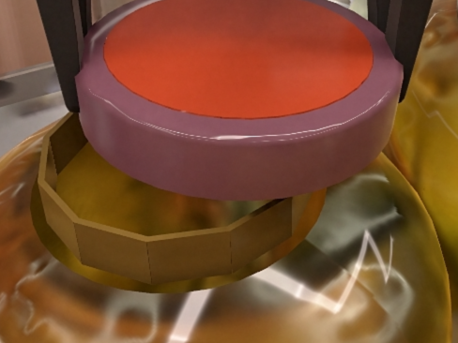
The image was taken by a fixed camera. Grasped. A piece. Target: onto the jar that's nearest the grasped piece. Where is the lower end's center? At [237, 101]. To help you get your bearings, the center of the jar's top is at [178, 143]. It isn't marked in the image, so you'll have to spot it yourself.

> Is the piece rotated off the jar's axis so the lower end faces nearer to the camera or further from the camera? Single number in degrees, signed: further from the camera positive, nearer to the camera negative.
-1.6
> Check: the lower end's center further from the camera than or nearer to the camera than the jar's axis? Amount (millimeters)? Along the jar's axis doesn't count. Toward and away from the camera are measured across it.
8.0 mm further
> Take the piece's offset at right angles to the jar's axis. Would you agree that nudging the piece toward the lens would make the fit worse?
No
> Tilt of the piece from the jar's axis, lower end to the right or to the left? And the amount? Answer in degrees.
3.4 degrees left
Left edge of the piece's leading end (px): [79, 104]
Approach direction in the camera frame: [0.01, 0.84, 0.54]
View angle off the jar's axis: 53.1 degrees
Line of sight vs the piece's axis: 57.7 degrees
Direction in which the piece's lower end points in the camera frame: [-0.04, 0.86, 0.51]
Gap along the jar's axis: 4.8 mm
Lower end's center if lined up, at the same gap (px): [176, 125]
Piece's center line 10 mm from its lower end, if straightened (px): [236, 64]
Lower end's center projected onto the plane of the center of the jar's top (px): [238, 118]
